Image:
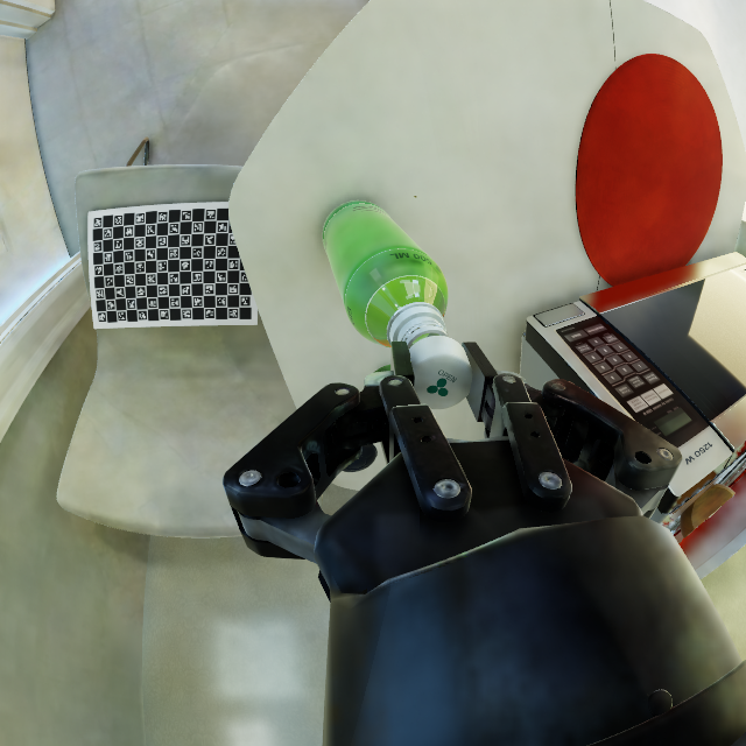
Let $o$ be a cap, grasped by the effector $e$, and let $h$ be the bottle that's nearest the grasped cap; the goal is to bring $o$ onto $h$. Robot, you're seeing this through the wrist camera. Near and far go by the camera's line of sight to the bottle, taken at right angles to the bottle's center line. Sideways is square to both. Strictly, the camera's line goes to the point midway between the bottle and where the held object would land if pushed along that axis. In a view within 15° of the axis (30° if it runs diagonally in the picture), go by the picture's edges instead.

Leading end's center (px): [435, 362]
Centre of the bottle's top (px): [428, 350]
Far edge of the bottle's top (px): [437, 366]
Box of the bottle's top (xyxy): [404, 329, 451, 370]
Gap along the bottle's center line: 14 mm
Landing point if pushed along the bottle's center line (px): [425, 345]
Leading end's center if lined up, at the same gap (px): [437, 367]

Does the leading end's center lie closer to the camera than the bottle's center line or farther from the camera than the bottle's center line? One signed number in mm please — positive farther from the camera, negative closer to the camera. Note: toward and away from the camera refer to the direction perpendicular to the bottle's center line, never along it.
-4

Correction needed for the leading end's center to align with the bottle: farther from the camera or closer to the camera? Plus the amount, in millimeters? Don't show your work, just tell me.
4 mm farther

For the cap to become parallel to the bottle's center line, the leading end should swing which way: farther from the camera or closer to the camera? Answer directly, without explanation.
Closer

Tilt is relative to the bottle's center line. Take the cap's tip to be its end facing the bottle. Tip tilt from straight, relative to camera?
11° away from the camera.

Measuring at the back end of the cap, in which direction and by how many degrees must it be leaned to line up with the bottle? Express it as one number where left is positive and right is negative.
-8°

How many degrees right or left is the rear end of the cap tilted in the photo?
8° left.
